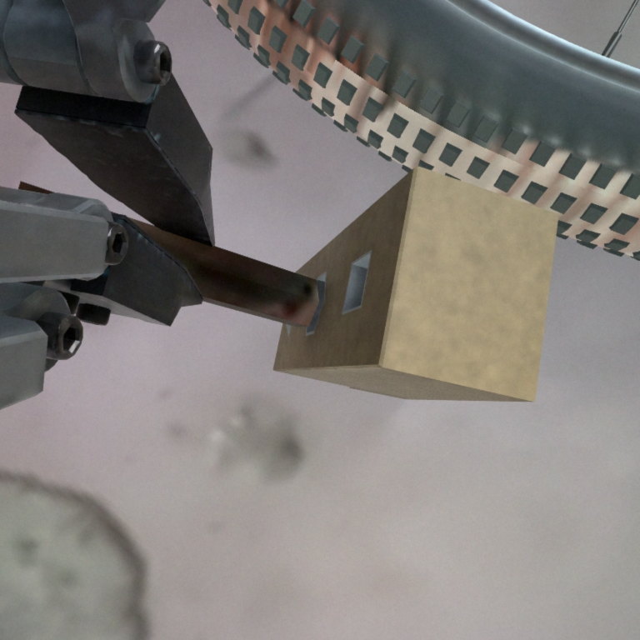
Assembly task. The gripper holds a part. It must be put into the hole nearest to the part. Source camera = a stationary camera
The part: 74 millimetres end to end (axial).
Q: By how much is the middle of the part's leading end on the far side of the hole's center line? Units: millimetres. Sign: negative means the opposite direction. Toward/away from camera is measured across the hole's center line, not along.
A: 0
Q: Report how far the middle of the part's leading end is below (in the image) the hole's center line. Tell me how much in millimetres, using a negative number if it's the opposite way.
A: 0
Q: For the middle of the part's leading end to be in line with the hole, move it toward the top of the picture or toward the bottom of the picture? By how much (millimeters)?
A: 0 mm
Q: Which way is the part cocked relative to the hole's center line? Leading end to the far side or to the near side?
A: far side
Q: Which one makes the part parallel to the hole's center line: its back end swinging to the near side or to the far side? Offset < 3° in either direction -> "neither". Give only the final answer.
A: far side
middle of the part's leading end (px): (306, 303)
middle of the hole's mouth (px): (315, 304)
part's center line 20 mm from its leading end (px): (242, 286)
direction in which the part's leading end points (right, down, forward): [0.85, 0.21, 0.49]
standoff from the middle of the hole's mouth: 3 mm
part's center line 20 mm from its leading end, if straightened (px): (238, 286)
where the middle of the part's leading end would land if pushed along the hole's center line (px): (315, 305)
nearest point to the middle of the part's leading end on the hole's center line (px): (307, 302)
